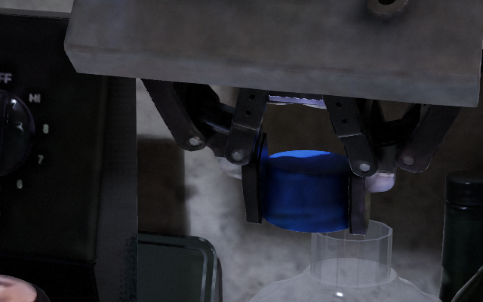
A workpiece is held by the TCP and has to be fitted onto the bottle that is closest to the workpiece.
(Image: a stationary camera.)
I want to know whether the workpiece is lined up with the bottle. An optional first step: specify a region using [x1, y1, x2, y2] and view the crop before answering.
[140, 2, 440, 302]
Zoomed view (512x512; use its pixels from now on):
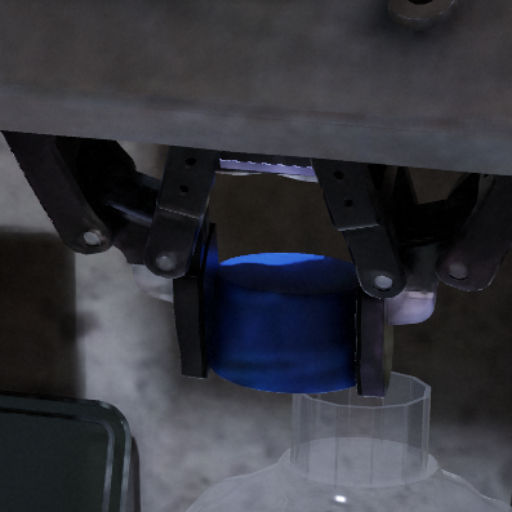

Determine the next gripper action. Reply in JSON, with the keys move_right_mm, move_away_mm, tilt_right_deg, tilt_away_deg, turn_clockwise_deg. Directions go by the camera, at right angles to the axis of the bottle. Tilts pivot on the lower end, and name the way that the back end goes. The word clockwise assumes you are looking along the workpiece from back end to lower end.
{"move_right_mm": 18.8, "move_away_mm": 4.5, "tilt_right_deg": -1, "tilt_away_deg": 1, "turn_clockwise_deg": 0}
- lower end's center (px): (290, 370)
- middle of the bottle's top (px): (362, 387)
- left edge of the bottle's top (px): (292, 384)
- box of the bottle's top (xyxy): [293, 368, 430, 408]
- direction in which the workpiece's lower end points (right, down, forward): [-0.03, 0.97, 0.26]
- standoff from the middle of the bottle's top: 5.3 mm
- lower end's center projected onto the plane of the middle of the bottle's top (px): (289, 389)
